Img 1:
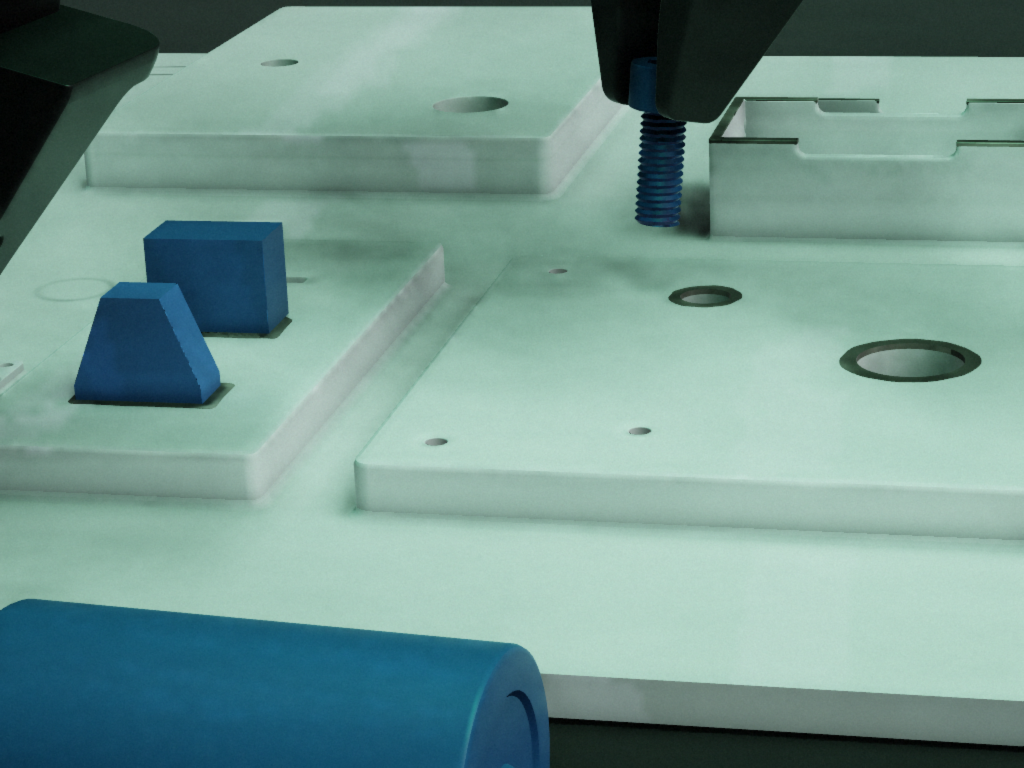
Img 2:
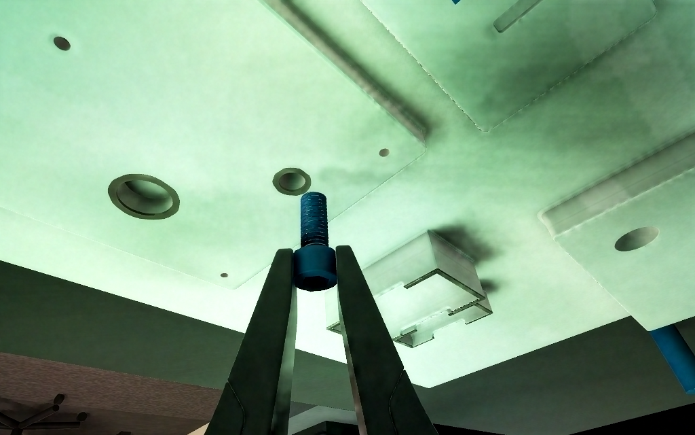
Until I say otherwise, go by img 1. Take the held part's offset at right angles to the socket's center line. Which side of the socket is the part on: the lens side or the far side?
the far side
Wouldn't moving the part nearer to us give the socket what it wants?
Yes
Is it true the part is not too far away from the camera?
No
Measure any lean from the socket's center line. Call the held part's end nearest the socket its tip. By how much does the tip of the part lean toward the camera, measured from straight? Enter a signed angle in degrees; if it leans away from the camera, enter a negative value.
2°
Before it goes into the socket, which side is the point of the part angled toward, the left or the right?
It's angled toward the left.
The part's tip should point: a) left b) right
b
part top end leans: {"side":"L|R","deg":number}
{"side":"R","deg":5}
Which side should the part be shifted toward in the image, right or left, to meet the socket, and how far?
Right, 8.1 mm
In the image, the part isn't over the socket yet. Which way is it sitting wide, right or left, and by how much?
Left, 8.1 mm
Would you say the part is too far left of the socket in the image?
Yes
